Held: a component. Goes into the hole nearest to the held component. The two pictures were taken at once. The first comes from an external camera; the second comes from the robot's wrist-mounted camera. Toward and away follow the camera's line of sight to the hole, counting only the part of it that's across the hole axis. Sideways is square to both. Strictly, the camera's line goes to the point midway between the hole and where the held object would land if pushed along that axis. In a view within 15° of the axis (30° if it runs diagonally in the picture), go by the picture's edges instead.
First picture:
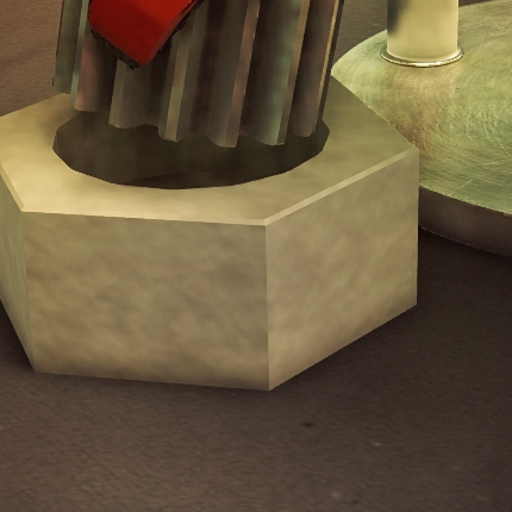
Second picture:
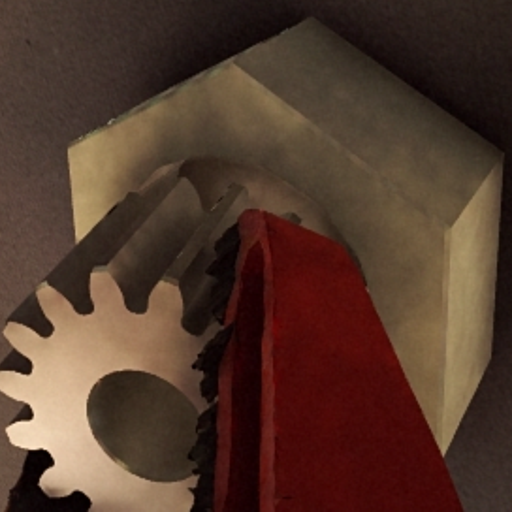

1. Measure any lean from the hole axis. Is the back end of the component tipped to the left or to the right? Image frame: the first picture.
right

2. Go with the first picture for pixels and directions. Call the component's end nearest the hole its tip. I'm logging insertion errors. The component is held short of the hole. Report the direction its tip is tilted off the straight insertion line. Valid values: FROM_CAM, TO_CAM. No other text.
TO_CAM

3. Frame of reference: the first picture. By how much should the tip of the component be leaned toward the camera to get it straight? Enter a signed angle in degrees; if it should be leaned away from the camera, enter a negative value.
-3°

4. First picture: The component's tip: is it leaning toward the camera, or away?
toward
